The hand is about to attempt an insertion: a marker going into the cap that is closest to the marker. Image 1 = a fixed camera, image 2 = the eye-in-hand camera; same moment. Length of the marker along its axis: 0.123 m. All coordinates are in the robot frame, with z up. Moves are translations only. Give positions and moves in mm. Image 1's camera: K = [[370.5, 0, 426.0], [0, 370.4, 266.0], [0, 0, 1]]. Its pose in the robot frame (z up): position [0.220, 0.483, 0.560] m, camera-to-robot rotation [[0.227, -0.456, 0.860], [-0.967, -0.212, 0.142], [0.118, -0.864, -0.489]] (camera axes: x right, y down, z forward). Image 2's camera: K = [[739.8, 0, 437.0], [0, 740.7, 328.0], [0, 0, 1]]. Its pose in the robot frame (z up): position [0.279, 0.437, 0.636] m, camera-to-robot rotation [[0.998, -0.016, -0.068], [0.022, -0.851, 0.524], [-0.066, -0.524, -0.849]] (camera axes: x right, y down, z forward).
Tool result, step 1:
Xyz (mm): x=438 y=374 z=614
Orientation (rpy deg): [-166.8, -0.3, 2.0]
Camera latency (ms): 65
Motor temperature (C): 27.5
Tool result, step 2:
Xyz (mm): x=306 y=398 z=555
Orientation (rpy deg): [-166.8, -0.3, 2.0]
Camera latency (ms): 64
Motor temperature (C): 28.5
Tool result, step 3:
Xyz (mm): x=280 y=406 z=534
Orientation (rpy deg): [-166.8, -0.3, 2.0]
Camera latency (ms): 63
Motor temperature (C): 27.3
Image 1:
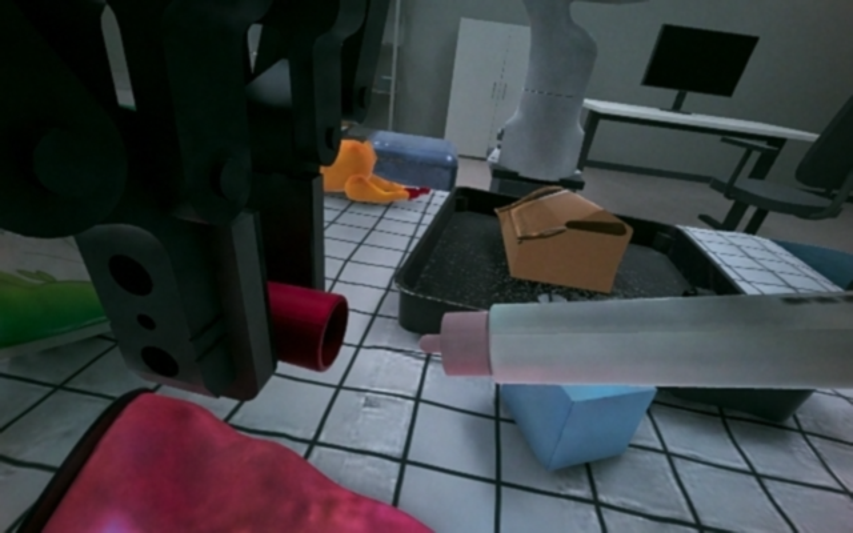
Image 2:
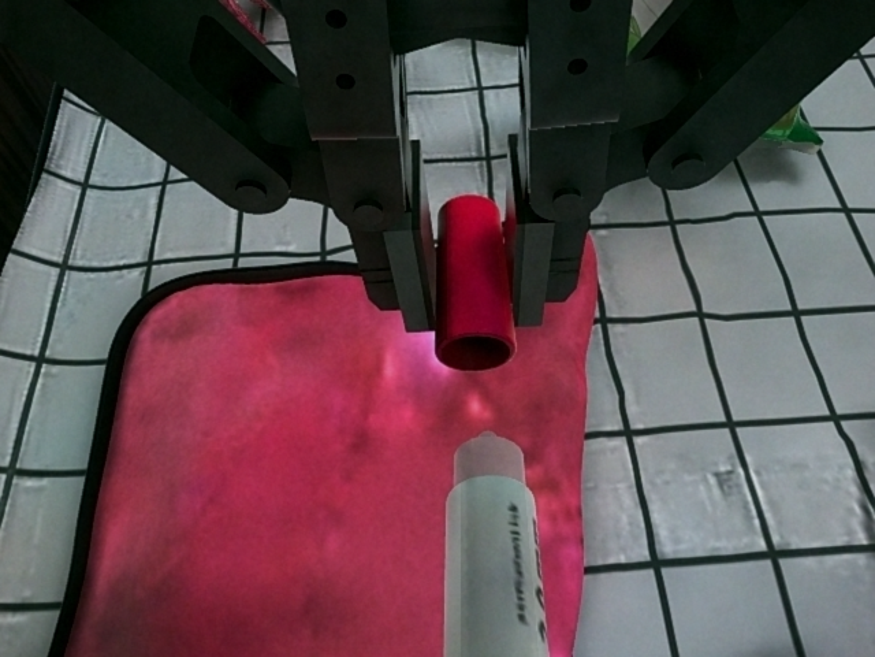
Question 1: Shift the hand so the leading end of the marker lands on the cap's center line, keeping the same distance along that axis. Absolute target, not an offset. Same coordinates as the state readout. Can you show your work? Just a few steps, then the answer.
Now at x=280 y=406 z=534
Move by x=-2 y=0 z=-1
x: 280 - 2 = 278
y: 406 + 0 = 406
z: 534 - 1 = 533
Answer: x=278 y=406 z=533

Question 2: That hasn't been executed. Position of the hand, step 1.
x=438 y=374 z=614
